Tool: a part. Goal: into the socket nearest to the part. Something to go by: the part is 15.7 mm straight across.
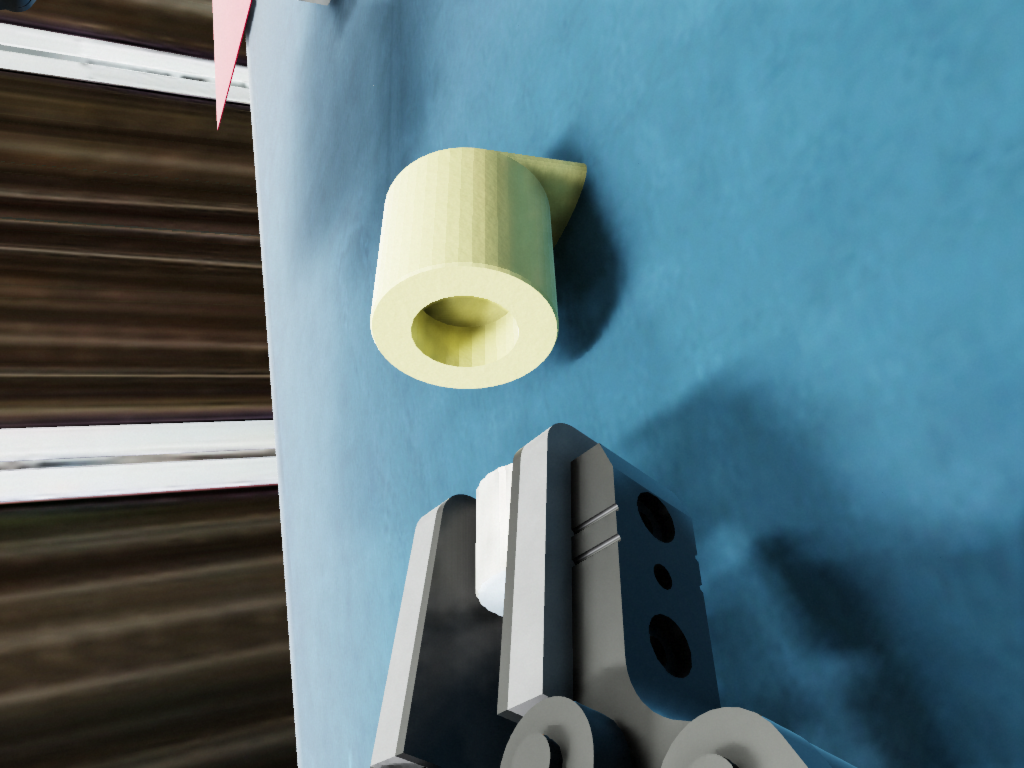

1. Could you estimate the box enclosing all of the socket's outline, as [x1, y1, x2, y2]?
[410, 295, 518, 366]
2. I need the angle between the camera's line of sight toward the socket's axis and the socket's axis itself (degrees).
48.9 deg
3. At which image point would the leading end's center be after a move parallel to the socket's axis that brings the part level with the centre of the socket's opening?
(523, 322)
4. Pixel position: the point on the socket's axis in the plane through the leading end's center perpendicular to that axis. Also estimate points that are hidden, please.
(461, 502)
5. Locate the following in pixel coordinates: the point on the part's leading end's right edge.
(584, 491)
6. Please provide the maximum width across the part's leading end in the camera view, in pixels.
109 px
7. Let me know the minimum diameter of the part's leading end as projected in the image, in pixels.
62 px
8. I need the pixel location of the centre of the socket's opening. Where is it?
(465, 333)
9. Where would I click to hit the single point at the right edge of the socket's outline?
(519, 333)
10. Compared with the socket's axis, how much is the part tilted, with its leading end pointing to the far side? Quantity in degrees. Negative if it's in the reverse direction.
5.6
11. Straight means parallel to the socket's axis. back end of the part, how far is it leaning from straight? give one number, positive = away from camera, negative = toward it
-5.6°
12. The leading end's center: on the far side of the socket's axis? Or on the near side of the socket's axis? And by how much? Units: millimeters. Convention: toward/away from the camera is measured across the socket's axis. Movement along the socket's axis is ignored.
near side, 3 mm
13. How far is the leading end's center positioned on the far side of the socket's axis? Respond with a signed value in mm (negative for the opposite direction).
-3
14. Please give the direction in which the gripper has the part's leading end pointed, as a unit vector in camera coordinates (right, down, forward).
[-0.03, -0.73, 0.68]
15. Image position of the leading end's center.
(530, 492)
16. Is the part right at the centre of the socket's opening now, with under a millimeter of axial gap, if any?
no
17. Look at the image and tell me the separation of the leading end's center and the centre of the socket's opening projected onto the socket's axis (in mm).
33 mm
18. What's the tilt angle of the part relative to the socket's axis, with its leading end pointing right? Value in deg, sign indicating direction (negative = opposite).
-0.5
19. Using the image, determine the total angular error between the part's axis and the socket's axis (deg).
5.6 deg
